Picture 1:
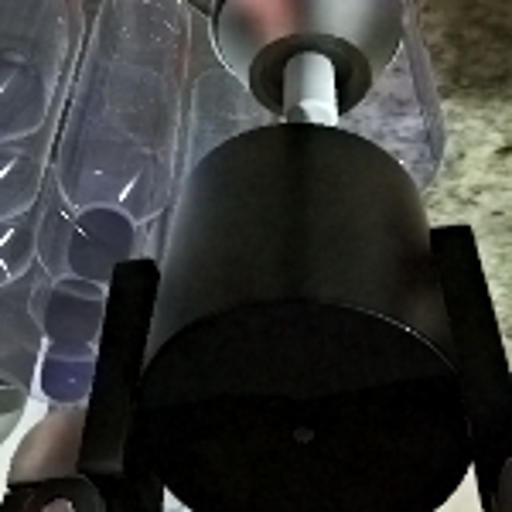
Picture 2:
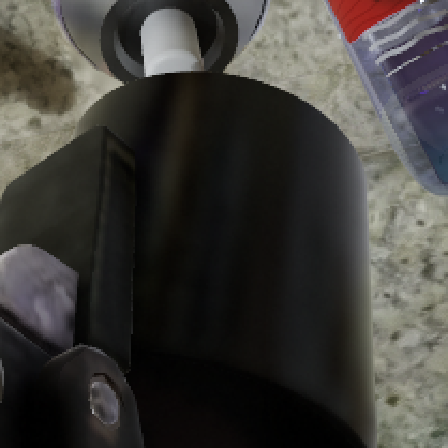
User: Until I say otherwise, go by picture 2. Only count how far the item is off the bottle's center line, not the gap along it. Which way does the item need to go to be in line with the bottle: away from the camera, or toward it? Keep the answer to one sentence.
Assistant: It needs to go toward the camera.
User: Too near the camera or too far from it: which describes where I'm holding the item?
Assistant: Too far from it.
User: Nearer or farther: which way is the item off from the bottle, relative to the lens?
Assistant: Farther
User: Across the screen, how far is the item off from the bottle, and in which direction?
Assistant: 3.8 mm to the right
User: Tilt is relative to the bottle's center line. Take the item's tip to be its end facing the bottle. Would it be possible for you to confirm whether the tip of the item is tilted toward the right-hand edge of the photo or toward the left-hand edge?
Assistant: It is tilted toward the right-hand edge.
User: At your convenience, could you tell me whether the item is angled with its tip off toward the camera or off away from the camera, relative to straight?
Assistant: Toward
